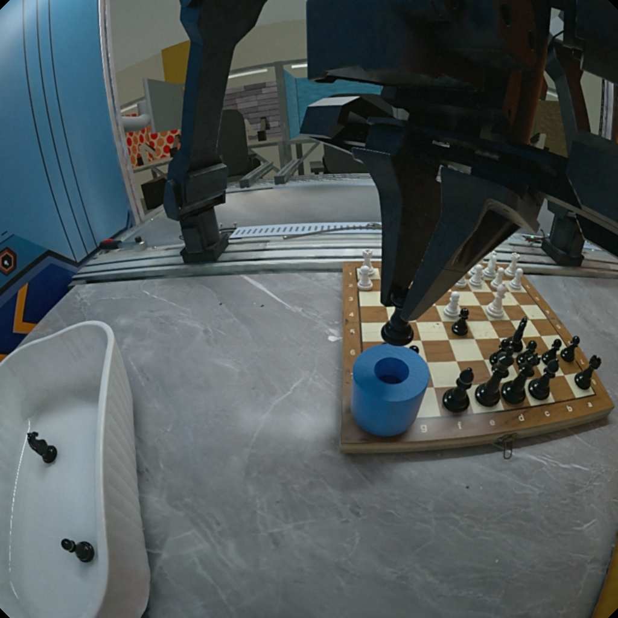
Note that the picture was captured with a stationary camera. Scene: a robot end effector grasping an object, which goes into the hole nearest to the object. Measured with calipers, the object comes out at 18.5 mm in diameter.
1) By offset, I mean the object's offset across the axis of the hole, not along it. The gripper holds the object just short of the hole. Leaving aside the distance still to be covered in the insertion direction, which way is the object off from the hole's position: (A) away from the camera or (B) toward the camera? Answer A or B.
A
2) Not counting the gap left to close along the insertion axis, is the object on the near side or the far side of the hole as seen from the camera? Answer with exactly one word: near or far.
far
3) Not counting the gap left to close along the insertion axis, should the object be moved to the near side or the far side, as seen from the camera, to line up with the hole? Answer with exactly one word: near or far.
near
